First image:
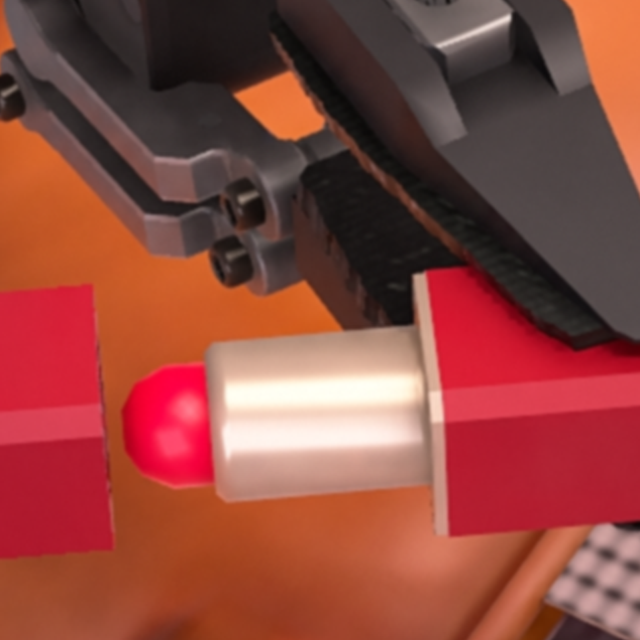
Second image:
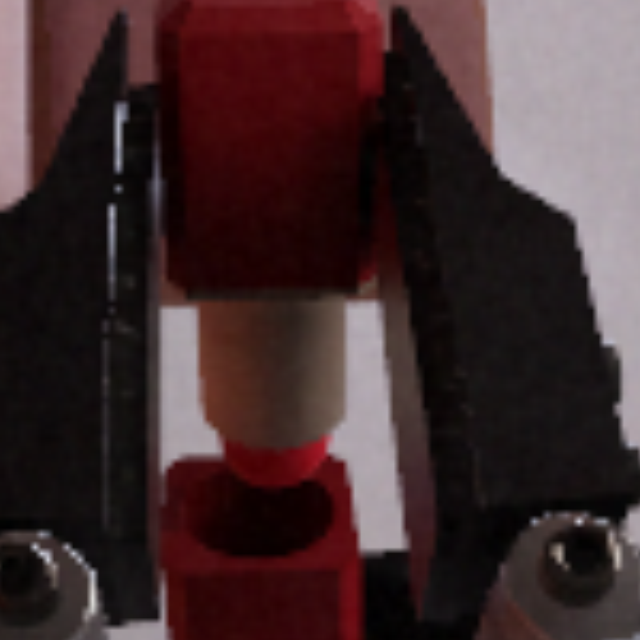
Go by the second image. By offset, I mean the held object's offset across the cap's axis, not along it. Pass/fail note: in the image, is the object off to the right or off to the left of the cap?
Off to the right
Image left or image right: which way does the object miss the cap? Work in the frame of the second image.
Image right
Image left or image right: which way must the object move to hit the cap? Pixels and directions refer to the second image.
Image left
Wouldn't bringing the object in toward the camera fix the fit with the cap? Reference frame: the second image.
Yes
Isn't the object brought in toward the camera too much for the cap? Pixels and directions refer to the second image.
No
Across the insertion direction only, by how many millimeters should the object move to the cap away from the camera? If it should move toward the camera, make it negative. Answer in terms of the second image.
-4.3 mm
